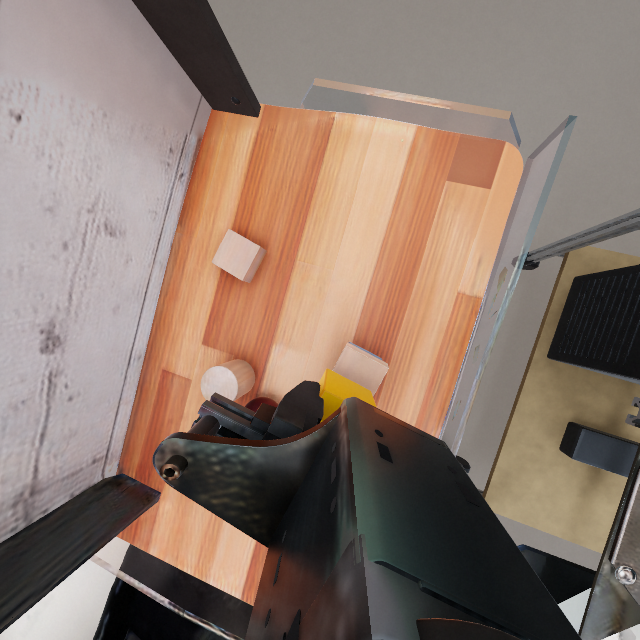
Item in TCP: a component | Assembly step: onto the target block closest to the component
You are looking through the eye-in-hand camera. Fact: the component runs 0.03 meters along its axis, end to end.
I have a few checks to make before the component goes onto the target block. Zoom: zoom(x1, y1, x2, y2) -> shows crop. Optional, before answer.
zoom(230, 270, 450, 490)
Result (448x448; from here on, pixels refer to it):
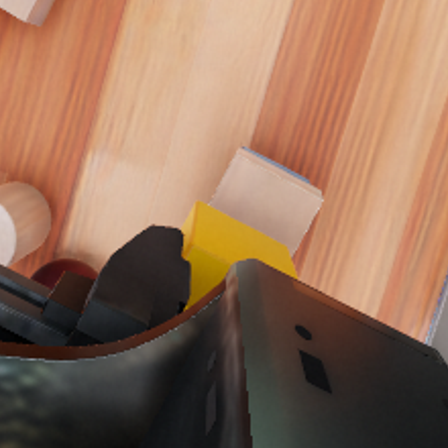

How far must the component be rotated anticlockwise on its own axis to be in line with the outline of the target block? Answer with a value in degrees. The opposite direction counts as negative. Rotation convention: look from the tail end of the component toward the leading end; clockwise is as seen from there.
1

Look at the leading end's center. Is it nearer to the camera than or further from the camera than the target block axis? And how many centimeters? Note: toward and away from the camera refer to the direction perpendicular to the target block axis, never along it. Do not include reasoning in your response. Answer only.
Nearer, 0.29 cm

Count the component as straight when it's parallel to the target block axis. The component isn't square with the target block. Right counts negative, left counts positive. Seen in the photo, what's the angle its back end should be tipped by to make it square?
8°

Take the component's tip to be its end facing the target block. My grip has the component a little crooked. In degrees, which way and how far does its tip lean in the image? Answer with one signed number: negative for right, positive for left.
8°

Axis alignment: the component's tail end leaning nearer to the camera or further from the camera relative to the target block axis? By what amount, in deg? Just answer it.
Further, 5°

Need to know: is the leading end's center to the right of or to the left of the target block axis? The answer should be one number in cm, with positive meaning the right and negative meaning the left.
-0.35
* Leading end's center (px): (217, 267)
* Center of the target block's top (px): (231, 264)
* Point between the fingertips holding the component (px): (213, 298)
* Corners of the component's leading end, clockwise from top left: (197, 198), (288, 246), (236, 335), (147, 289)
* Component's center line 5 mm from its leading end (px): (217, 276)
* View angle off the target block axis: 18°
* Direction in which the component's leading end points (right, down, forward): [0.06, -0.14, 0.99]
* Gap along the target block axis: 1.54 cm
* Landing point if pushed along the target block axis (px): (222, 251)
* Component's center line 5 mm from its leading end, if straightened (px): (215, 274)
